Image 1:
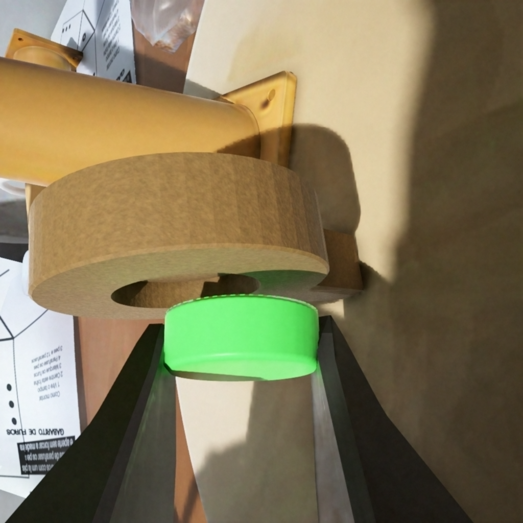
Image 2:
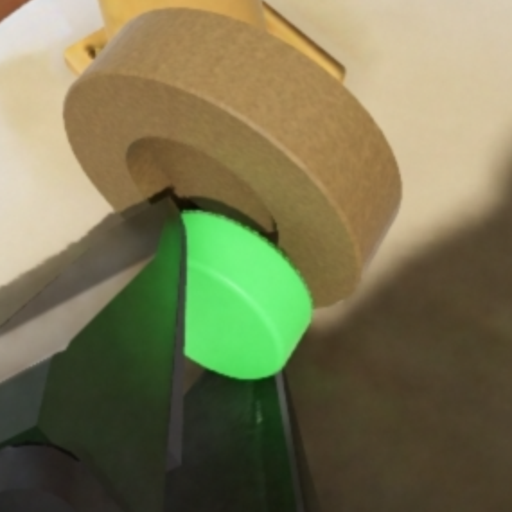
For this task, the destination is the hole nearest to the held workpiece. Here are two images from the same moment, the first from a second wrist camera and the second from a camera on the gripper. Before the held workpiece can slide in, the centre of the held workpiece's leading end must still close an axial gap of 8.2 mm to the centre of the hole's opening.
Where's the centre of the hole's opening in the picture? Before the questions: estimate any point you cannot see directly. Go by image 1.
x=187, y=292

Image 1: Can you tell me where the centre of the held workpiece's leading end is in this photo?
x=242, y=317

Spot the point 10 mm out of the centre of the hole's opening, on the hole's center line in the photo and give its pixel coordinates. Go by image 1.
x=191, y=335

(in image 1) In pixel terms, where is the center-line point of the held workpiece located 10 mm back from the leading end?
x=242, y=363

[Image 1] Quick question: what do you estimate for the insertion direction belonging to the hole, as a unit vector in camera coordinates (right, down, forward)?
[-0.12, -0.96, 0.27]

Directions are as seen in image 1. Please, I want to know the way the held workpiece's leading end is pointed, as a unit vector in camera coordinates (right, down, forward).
[-0.02, -0.93, 0.37]

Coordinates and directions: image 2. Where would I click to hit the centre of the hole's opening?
x=199, y=200

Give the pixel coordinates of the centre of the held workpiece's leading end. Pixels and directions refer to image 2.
x=232, y=275

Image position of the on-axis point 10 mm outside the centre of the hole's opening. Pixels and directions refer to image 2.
x=172, y=238

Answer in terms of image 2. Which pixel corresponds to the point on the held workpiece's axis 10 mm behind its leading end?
x=206, y=314

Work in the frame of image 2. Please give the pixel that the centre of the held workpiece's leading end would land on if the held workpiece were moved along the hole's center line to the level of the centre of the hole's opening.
x=253, y=243

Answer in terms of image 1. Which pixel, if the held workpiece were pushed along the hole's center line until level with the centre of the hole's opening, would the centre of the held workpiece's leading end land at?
x=238, y=281

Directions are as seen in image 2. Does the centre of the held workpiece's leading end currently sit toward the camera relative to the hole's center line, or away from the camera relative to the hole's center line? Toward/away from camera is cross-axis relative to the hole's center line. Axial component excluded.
Away

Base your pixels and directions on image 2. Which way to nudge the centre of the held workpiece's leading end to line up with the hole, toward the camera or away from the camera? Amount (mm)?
2.2 mm toward

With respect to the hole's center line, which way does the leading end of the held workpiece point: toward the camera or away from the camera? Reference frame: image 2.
Away

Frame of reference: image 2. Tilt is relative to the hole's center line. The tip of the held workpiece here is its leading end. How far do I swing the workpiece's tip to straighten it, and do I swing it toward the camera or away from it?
8°, toward the camera

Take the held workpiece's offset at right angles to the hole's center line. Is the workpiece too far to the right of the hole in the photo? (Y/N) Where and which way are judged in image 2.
Y
